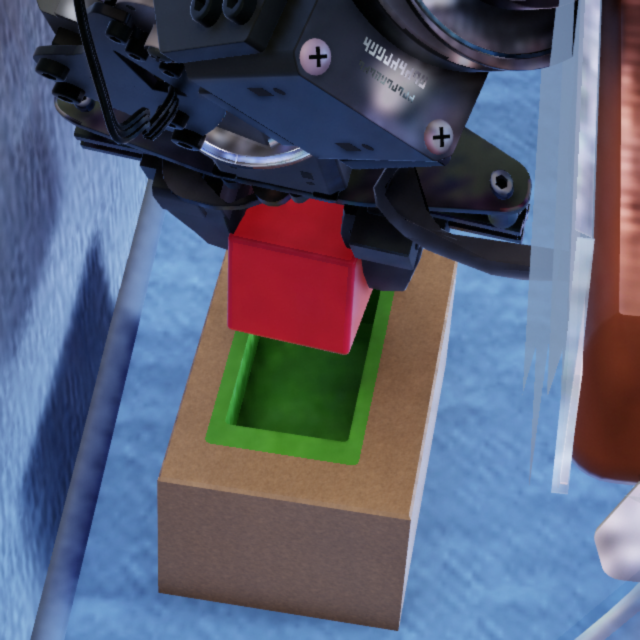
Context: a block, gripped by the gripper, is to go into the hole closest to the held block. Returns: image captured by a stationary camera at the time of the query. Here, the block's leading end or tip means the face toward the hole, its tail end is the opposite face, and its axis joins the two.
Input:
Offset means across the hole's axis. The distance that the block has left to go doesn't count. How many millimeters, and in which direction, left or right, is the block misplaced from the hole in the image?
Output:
2.1 mm, right

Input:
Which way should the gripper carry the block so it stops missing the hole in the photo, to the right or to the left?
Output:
It should carry it to the left.

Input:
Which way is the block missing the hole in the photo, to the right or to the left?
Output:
It's missing it to the right.

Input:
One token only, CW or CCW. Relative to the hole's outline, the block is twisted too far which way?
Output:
CW

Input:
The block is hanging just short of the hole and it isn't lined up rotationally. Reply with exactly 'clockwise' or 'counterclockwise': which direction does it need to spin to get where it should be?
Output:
counterclockwise
